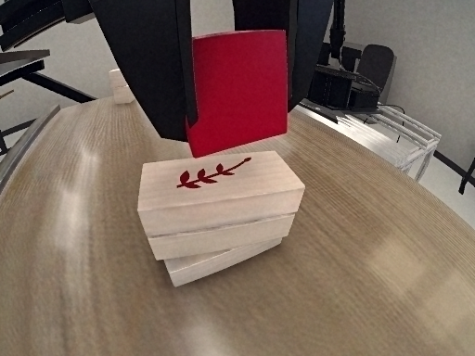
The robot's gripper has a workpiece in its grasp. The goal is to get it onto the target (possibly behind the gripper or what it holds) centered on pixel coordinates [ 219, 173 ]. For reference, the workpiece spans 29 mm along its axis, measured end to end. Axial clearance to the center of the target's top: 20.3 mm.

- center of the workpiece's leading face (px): (227, 124)
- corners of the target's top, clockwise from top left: (142, 162), (275, 149), (306, 186), (136, 210)
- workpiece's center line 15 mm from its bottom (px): (221, 80)
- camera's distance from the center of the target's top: 8.0 cm
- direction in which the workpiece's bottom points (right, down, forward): [0.10, 0.75, 0.65]
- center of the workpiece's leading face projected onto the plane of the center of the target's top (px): (225, 175)
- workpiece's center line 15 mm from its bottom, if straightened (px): (230, 79)
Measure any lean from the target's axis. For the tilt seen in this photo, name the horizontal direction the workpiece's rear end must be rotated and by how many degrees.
Right, 10°
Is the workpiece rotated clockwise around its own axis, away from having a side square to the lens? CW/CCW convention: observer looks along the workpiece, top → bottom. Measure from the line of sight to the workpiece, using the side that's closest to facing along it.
no
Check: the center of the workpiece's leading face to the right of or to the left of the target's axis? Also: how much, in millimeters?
2.5 mm right
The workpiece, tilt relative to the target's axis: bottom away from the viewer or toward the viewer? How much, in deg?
5° away
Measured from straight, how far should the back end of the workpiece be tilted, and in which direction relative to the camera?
5°, away from the camera
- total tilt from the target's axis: 11°
